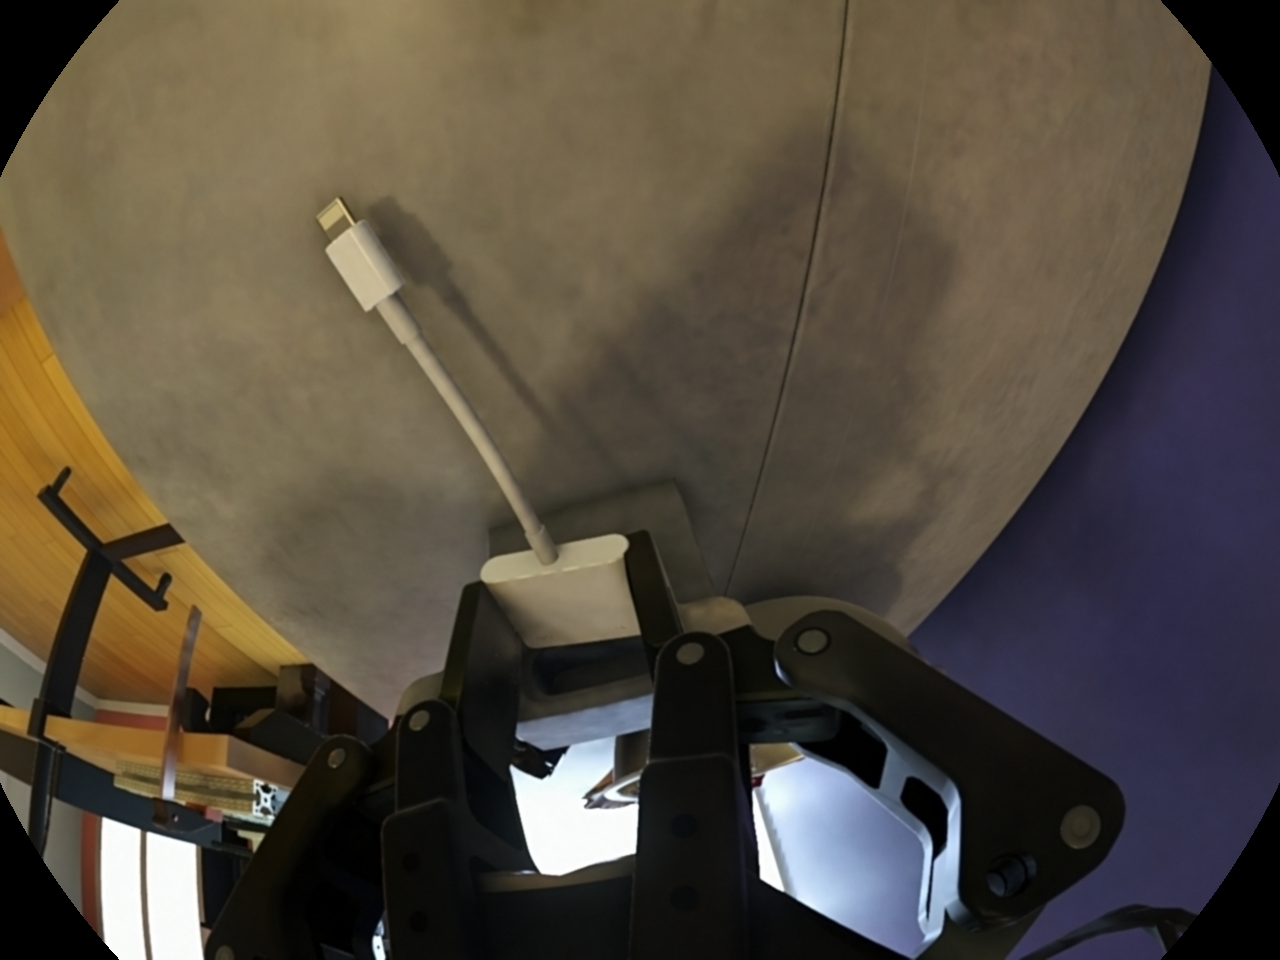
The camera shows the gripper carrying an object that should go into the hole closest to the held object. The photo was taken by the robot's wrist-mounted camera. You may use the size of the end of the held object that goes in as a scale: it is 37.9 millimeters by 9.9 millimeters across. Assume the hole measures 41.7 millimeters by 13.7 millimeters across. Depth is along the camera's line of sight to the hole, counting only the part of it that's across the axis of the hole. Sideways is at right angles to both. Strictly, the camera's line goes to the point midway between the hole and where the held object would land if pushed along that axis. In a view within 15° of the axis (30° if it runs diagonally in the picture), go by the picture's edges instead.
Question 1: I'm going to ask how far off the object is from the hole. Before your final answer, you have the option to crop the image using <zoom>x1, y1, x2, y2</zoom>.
<zoom>130, 220, 790, 880</zoom>
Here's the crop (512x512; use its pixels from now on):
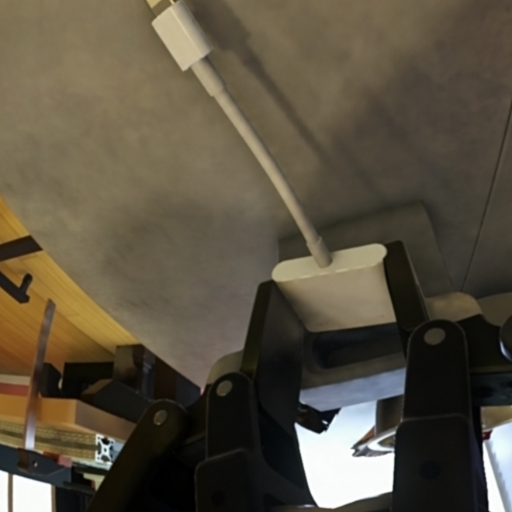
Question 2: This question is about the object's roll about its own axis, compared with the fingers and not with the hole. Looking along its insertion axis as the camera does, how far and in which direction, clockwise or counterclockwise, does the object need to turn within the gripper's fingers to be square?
It needs to turn 11° counterclockwise in the fingers.
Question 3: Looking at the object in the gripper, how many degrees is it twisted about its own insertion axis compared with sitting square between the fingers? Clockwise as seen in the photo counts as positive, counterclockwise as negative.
11°
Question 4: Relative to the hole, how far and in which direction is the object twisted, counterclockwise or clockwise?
It's twisted 11° clockwise.
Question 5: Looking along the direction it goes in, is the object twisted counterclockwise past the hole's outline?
No.
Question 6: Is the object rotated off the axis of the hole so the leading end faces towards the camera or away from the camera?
towards
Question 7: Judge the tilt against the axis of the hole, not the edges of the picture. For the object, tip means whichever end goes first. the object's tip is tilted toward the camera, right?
yes
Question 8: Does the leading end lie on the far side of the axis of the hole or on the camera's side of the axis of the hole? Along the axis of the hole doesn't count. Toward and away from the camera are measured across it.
far side
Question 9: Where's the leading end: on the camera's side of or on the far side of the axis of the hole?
far side
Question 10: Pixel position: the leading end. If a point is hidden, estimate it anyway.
(356, 318)
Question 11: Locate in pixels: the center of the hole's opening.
(369, 340)
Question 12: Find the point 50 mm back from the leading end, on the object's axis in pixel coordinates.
(291, 205)
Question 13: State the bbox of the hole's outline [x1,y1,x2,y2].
[311, 311, 428, 368]
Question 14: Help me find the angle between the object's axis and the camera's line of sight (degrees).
42°
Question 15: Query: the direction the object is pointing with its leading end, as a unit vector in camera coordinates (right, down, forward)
[0.28, 0.78, 0.57]
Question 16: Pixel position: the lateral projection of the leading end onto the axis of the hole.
(365, 335)
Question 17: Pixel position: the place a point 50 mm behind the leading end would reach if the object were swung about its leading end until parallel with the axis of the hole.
(305, 232)
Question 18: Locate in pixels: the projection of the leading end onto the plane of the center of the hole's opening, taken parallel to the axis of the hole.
(360, 323)
